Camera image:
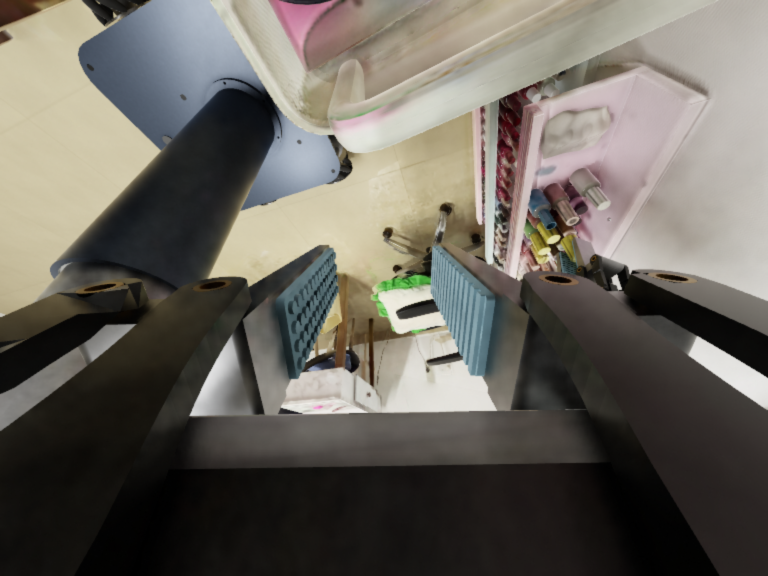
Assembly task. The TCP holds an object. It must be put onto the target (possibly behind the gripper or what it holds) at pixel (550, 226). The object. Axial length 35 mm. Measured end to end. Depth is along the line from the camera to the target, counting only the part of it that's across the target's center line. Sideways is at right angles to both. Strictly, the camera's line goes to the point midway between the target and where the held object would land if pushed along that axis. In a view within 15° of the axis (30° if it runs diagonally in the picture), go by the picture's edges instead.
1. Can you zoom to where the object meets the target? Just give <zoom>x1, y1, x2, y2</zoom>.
<zoom>530, 170, 630, 270</zoom>
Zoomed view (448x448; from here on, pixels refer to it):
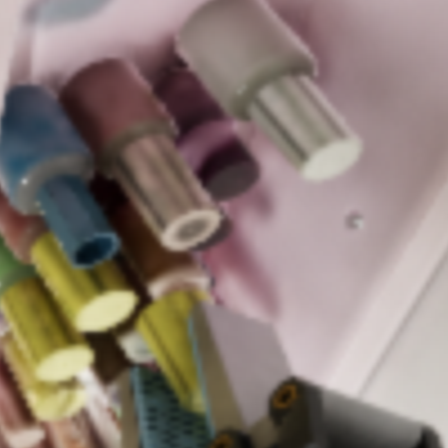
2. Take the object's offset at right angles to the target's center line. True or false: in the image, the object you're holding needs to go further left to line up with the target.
True
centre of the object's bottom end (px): [172, 311]
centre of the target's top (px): [93, 251]
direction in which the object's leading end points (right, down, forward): [-0.03, -0.83, 0.56]
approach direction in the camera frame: [-0.02, -0.82, 0.58]
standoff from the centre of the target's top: 36 mm
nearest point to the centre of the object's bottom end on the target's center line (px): [137, 324]
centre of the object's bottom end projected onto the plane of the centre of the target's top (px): [126, 238]
